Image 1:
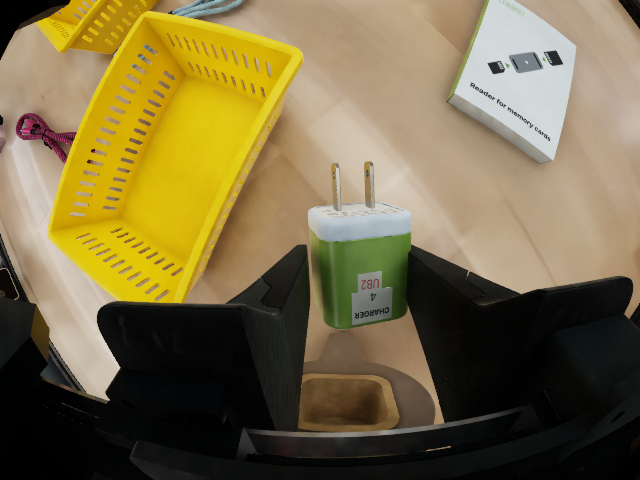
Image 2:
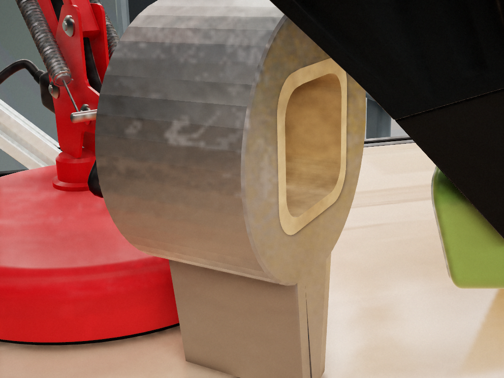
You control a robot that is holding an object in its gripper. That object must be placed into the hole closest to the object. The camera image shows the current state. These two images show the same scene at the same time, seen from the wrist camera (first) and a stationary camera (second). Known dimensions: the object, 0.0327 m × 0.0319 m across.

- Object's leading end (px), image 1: (359, 307)
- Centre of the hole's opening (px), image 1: (342, 399)
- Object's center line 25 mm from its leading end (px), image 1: (358, 247)
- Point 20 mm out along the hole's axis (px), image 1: (344, 357)
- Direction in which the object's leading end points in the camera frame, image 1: [0.06, 0.96, 0.26]
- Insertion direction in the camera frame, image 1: [-0.02, 1.00, 0.08]
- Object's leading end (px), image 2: (449, 205)
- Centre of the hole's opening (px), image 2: (315, 143)
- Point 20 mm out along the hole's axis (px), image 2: (388, 151)
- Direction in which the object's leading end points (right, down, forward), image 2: [-0.88, 0.07, 0.47]
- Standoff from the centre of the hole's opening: 37.2 mm
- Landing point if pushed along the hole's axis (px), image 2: (307, 184)
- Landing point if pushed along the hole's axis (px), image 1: (353, 387)
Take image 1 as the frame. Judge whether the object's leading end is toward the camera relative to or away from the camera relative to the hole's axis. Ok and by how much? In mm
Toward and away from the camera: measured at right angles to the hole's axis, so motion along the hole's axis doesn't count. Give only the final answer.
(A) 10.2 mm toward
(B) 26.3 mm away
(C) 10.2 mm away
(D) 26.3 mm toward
C
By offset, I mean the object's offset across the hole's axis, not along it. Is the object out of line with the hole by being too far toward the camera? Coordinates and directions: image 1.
No
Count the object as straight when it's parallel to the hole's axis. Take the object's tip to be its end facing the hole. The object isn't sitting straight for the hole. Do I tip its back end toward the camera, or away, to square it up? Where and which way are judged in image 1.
Away
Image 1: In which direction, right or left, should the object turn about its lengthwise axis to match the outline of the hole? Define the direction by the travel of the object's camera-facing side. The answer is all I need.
Left
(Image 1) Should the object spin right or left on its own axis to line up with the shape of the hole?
Left
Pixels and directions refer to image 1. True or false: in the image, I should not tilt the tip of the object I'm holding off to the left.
False
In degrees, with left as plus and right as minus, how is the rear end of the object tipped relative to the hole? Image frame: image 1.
+3°
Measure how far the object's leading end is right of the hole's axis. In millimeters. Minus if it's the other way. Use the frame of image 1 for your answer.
4.5
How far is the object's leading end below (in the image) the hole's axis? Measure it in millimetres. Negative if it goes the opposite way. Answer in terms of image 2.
11.0
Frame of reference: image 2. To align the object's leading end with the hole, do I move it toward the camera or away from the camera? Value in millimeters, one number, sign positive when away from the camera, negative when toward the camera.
1.7
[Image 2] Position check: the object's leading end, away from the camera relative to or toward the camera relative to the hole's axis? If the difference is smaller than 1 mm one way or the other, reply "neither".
Toward
